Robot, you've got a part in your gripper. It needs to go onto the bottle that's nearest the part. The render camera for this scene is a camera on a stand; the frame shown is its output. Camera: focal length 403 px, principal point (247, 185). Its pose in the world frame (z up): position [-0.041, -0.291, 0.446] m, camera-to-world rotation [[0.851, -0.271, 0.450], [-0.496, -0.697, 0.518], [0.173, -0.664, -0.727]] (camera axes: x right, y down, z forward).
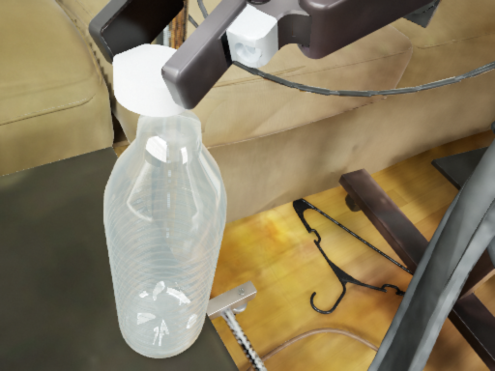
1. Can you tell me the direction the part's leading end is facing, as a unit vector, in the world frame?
[-0.04, -0.02, -1.00]

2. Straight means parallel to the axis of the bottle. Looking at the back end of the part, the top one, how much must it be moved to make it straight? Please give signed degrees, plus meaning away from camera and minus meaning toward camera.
-2°

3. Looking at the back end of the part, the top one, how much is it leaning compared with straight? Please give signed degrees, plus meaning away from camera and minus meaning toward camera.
+2°

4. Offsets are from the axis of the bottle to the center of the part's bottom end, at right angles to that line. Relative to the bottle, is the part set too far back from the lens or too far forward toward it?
Too far back from the lens, 1.6 mm.

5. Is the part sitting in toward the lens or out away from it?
out

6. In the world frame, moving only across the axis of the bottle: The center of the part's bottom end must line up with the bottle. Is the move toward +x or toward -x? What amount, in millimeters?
4.9 mm +x

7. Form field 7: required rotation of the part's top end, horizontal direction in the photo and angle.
Left, 2°

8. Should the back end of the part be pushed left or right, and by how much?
Left, 2°

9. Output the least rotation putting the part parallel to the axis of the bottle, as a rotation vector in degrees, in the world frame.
[1, -2, 0]

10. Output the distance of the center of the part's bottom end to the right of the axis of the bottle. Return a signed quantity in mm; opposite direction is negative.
-6.0

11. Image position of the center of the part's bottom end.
(155, 93)

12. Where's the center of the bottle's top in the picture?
(170, 123)

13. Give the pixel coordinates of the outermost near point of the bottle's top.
(169, 144)

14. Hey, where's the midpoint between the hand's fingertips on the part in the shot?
(139, 71)

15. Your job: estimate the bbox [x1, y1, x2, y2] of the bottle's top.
[137, 104, 201, 144]

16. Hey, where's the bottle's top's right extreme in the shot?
(201, 125)

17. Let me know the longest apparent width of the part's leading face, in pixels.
80

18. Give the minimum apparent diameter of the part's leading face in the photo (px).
44

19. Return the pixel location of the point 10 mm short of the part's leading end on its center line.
(156, 69)

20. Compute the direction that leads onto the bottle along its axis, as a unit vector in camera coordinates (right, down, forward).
[-0.17, 0.66, 0.73]

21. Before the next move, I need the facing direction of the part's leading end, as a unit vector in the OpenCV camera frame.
[-0.20, 0.69, 0.69]

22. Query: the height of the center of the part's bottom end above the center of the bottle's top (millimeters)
13.0

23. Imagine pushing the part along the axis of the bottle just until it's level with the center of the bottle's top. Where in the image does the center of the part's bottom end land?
(154, 119)

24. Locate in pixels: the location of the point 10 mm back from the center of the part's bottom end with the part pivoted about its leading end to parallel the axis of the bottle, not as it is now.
(155, 70)

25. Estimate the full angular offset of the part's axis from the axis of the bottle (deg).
3

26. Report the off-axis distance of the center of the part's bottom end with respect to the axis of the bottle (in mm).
6.2
